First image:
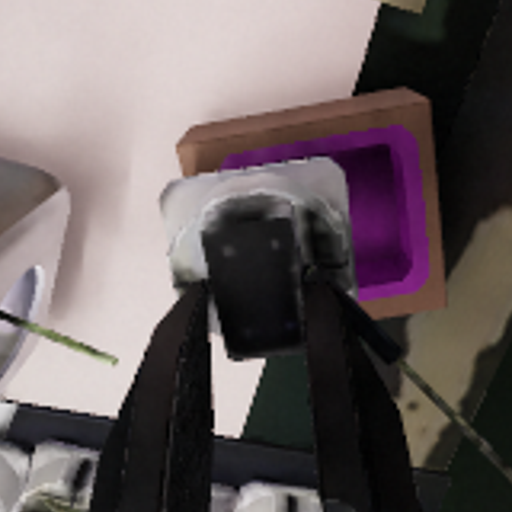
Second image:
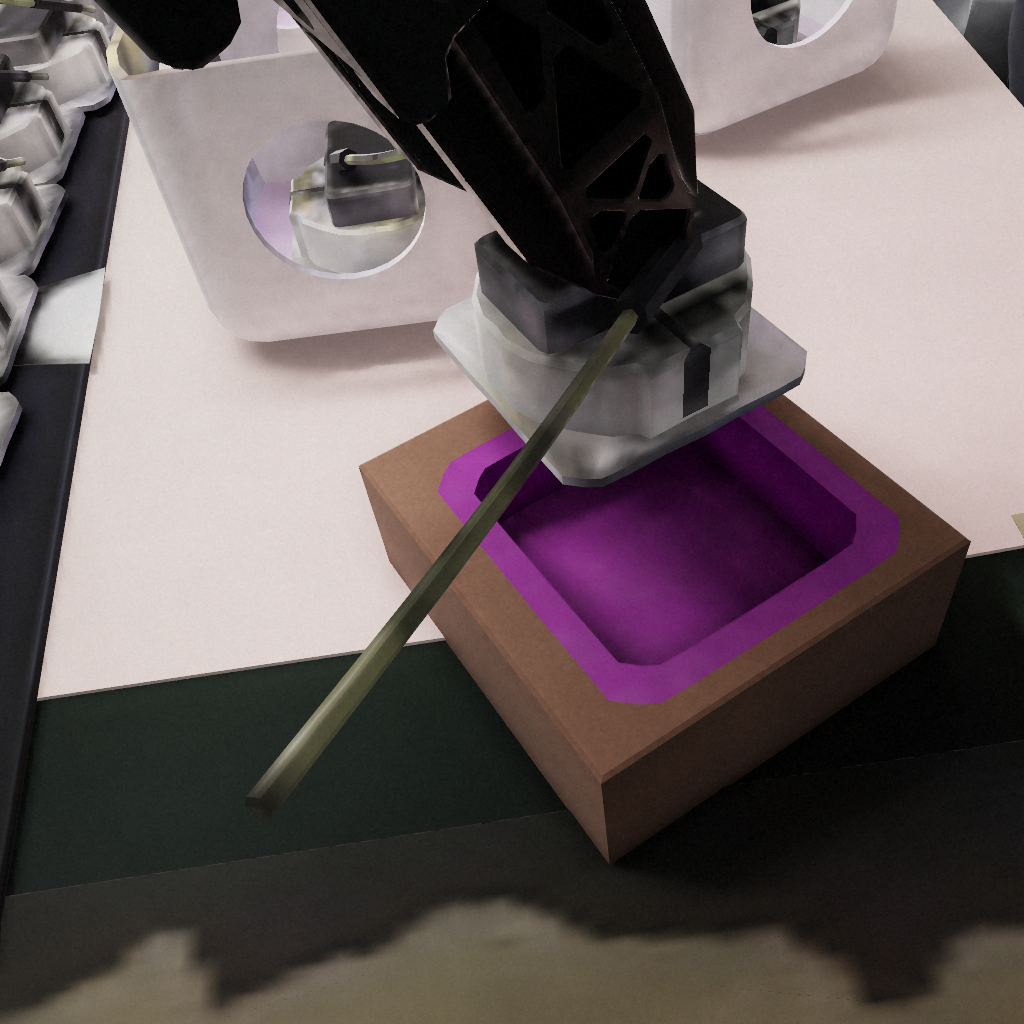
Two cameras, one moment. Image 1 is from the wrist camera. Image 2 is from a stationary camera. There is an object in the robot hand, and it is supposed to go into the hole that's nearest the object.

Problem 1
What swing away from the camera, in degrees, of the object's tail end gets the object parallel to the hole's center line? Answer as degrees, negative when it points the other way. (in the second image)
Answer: 0
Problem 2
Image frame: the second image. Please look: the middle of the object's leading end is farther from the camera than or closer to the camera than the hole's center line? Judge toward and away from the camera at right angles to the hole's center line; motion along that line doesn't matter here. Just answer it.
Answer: Farther
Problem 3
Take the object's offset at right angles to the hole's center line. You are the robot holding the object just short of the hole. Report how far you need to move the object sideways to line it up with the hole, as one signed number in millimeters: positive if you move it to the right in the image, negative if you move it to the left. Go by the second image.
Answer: +6.8 mm
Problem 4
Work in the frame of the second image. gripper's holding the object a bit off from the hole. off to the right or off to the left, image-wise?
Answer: to the left
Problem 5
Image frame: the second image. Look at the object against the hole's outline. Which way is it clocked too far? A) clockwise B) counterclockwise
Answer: A
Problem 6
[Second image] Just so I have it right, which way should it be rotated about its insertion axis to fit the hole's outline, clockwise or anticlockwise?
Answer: Anticlockwise
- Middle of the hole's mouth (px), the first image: (327, 226)
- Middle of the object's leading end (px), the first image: (262, 245)
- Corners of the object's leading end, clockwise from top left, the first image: (155, 179), (341, 152), (359, 305), (191, 327)
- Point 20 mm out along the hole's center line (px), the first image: (333, 255)
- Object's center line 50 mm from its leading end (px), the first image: (254, 359)
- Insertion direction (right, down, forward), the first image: [-0.01, -0.31, 0.95]
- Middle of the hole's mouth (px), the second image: (658, 503)
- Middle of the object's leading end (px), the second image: (613, 355)
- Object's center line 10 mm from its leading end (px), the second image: (612, 309)
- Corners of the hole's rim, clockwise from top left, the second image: (460, 479), (676, 364), (876, 530), (634, 683)
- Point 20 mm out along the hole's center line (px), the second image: (657, 421)
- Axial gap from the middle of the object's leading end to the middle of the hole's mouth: 17.3 mm
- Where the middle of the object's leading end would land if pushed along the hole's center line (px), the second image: (617, 426)
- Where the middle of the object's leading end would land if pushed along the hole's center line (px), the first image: (264, 221)
